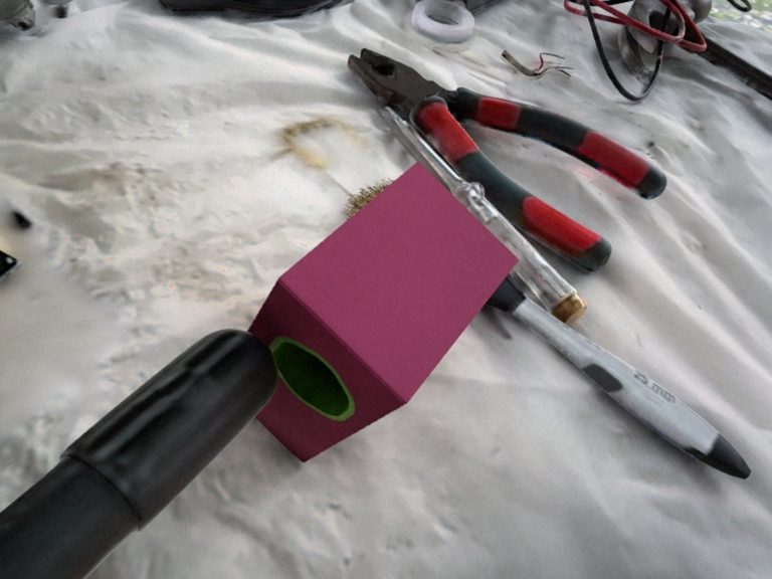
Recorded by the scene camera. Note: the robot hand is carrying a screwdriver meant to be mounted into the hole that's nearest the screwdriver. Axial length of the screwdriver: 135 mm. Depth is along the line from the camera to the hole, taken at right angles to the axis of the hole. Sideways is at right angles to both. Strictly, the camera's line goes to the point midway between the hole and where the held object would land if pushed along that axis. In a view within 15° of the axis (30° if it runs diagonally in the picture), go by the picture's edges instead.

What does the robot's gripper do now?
Tilt the screwdriver's rear end 9° farther from the camera, pivoting on its leading end. Move the screwdriver 13.2 mm down in the image. Then push it straight in.
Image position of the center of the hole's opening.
(310, 380)
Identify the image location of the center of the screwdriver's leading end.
(257, 350)
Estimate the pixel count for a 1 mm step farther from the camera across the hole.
1.8
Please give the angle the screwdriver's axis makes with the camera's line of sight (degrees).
58
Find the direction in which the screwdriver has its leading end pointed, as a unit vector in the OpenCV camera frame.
[0.47, -0.52, 0.71]
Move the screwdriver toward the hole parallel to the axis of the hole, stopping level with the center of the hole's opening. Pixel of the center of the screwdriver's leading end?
(270, 338)
